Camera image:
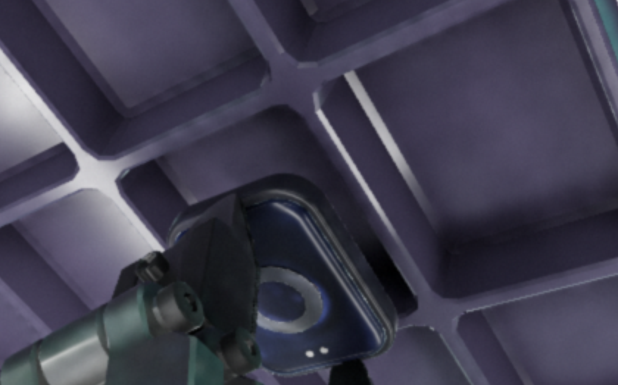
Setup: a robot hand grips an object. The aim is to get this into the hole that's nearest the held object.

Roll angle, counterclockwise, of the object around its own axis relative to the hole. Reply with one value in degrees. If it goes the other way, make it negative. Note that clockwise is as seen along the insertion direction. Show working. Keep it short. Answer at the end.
Across its leading end, its midline runs from (222, 292) to (362, 248)
Matched to the hole, that would run from (223, 293) to (361, 247)
So it's rolled about 1° clockwise
Answer: -1
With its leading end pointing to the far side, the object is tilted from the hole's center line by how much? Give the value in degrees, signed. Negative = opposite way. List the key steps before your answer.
If it were straight, the object would be seen about 44° from end-on
It's seen about 43° from end-on
Its tail end leans 44 - 43 = 1° to the near side, so its leading end points to the far side
Answer: 1
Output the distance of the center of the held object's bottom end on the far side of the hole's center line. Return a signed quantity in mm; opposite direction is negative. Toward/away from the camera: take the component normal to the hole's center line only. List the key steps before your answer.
Leading end at (288, 271), hole at (268, 245)
Gap along the axis ≈ 17.0 mm
Pushed straight in, it lands at (305, 227)
Its miss has a component of 30.9 px to the near side
Scale that way ≈ 2.95 px/mm
Offset = 30.9 / 2.95 = 10.5 mm
Answer: -10.5
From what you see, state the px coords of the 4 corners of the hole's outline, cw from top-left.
(107, 178), (289, 97), (424, 311), (251, 355)
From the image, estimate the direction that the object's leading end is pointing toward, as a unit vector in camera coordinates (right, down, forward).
[0.20, -0.64, 0.74]
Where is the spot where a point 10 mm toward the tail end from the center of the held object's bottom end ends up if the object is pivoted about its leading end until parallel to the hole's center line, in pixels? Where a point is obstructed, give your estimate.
(278, 300)
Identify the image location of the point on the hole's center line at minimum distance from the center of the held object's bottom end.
(249, 289)
